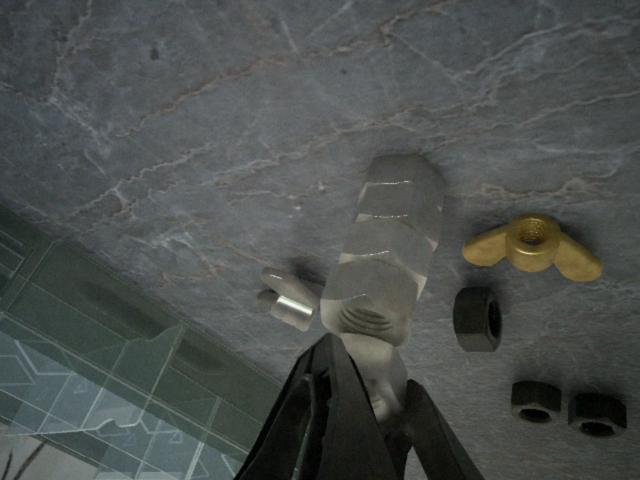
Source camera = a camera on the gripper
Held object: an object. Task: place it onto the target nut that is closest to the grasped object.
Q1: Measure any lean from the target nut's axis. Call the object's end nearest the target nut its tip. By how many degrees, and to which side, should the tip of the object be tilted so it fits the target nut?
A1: 4° to the right
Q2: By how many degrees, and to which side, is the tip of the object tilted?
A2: 4° to the left
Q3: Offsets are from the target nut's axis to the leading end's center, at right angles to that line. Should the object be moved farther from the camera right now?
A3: No
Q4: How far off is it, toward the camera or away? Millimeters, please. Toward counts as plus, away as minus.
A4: -11.5 mm
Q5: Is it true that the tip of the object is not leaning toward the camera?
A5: Yes
